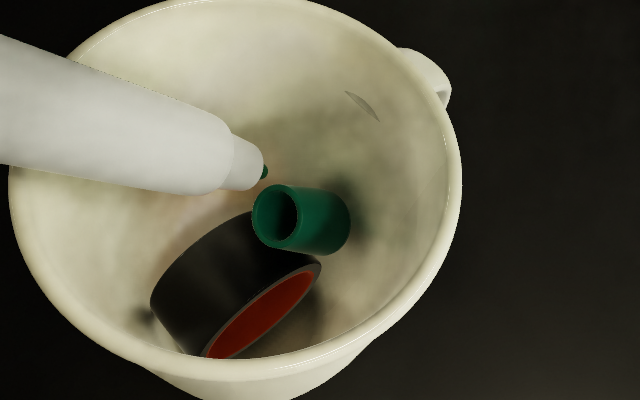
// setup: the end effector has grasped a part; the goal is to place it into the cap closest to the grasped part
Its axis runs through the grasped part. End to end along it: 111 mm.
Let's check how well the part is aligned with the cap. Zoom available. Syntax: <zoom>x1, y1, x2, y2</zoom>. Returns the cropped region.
<zoom>120, 70, 380, 330</zoom>
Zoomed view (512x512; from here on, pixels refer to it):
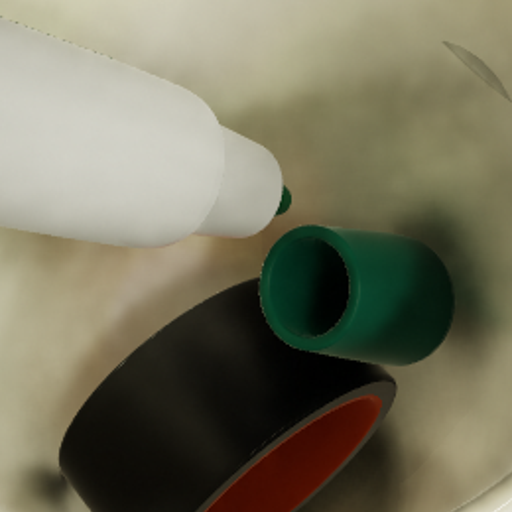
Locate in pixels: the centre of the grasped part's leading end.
(281, 200)
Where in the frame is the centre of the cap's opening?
(306, 287)
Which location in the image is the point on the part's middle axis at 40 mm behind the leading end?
(18, 129)
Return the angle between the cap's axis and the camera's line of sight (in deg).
38 deg
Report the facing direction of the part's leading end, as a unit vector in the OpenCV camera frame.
[0.51, 0.12, 0.85]
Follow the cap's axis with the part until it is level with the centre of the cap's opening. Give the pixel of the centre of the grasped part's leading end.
(331, 213)
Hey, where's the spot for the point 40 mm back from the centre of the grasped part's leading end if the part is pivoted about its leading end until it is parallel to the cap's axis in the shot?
(4, 128)
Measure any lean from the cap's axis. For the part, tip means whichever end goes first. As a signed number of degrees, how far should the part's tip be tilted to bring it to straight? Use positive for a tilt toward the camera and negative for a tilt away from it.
+3°
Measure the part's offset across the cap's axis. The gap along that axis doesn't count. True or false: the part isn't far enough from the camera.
True
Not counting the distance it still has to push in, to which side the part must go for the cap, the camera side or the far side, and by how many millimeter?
To the far side, 1 mm.
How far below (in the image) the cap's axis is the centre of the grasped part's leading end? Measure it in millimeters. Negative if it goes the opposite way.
-10
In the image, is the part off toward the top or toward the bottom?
Top
